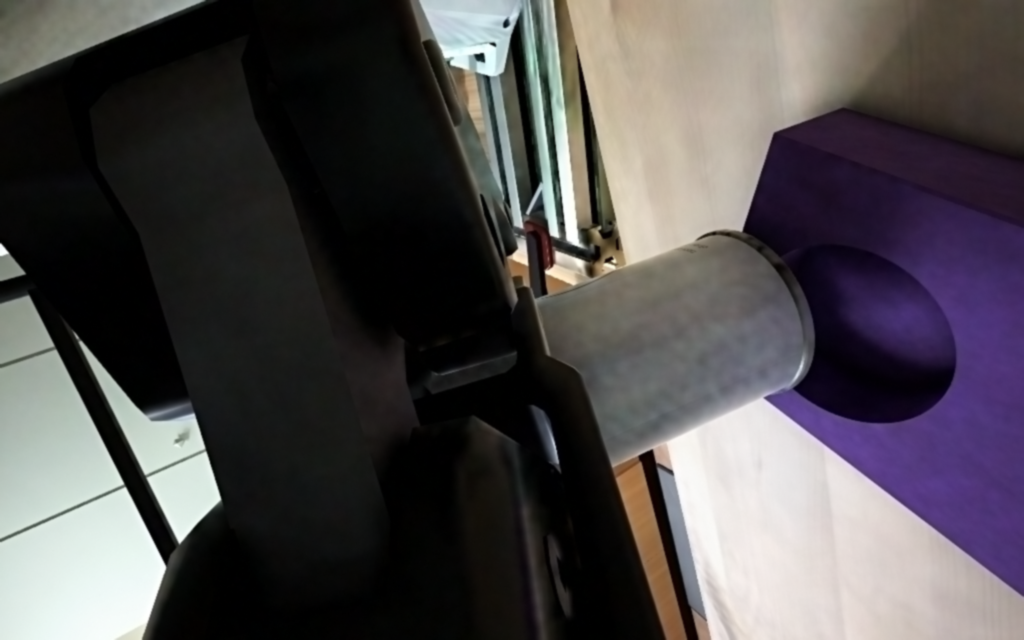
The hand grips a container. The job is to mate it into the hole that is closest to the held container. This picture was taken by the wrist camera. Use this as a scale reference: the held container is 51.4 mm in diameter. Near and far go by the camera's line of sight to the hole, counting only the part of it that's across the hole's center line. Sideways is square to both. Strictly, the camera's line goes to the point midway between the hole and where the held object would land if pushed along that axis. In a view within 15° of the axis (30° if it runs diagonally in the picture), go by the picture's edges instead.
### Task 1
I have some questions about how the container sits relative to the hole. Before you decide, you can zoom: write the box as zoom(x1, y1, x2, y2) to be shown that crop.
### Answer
zoom(434, 0, 1024, 590)
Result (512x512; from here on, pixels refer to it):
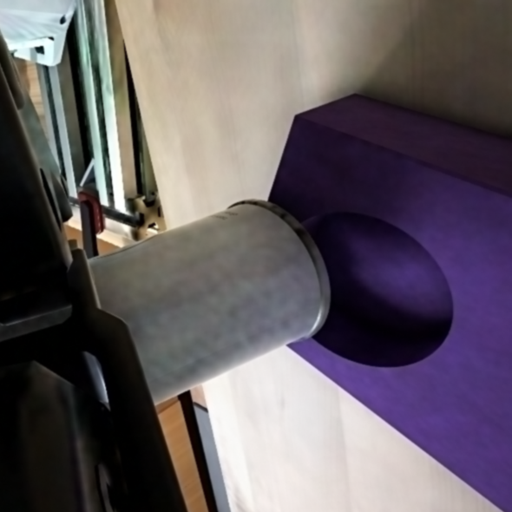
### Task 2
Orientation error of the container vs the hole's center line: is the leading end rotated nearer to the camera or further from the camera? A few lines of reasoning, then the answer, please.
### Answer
If it were straight, the container would be seen about 46° from end-on
It's seen about 54° from end-on
Its tail end leans 54 - 46 = 8° further from the camera, so its leading end points nearer to the camera
So: Nearer
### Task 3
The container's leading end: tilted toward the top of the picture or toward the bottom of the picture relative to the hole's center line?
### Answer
Down
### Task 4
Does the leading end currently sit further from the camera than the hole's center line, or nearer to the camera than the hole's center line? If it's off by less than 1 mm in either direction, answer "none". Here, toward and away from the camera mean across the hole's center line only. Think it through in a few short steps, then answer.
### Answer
Leading end at [266, 270], hole at [350, 291]
Gap along the axis ≈ 9.4 mm
Pushed straight in, it lands at [284, 260]
Its miss has a component of 33.1 px further from the camera
Scale that way ≈ 2.48 px/mm
Offset = 33.1 / 2.48 = 13.3 mm
So: Further
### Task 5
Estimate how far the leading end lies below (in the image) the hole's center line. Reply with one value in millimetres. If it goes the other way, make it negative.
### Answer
-19.3
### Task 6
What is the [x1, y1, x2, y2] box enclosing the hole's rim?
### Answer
[276, 212, 452, 367]
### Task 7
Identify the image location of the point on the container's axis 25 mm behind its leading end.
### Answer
[205, 295]
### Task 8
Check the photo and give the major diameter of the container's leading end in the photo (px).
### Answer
152
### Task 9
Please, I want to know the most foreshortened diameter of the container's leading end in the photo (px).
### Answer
97
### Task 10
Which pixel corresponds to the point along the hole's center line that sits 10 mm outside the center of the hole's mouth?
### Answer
[330, 304]
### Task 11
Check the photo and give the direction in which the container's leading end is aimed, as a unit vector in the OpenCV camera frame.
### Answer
[0.91, -0.34, 0.22]
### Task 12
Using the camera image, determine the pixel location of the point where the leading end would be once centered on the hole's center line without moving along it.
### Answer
[331, 303]
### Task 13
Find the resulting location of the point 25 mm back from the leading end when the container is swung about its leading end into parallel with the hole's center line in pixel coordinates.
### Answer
[214, 299]
